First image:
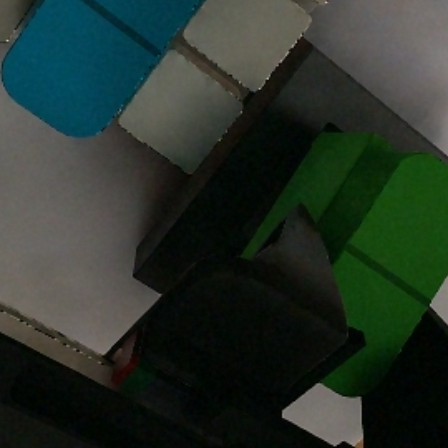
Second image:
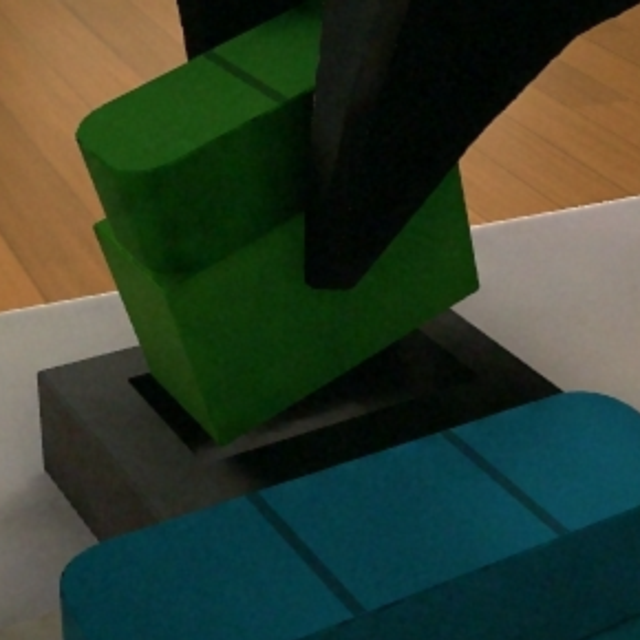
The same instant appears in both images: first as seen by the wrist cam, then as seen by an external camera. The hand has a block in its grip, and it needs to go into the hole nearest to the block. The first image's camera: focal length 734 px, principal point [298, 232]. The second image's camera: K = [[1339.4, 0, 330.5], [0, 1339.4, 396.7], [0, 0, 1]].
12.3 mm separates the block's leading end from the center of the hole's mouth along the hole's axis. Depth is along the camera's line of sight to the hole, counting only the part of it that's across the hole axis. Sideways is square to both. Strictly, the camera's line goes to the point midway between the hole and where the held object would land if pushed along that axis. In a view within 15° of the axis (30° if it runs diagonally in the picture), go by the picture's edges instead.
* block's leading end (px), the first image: [304, 240]
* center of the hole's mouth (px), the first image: [304, 230]
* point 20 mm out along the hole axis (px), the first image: [314, 255]
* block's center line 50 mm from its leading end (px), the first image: [374, 269]
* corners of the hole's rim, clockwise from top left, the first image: [329, 120], [406, 181], [281, 328], [202, 278]
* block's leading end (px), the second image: [315, 332]
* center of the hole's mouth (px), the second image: [306, 378]
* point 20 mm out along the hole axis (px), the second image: [311, 292]
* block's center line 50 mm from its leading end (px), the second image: [254, 116]
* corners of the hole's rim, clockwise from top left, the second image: [125, 378], [390, 307], [481, 377], [203, 464]
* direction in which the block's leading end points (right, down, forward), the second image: [0.21, 0.72, 0.66]
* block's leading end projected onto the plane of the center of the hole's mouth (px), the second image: [312, 383]
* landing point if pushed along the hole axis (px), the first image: [298, 226]
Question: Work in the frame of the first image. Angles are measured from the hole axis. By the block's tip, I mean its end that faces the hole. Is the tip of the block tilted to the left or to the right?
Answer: The tip is tilted to the left.
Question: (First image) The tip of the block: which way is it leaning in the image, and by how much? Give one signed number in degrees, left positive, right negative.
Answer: 16°
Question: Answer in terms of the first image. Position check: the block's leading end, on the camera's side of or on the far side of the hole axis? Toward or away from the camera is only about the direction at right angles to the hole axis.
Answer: camera's side
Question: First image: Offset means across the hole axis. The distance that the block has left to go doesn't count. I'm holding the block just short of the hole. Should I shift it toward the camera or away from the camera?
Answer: I should shift it away from the camera.
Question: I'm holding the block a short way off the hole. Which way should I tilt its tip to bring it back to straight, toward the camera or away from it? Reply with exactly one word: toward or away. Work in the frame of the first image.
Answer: toward
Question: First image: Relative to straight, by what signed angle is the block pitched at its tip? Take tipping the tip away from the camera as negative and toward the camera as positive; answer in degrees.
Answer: -9°
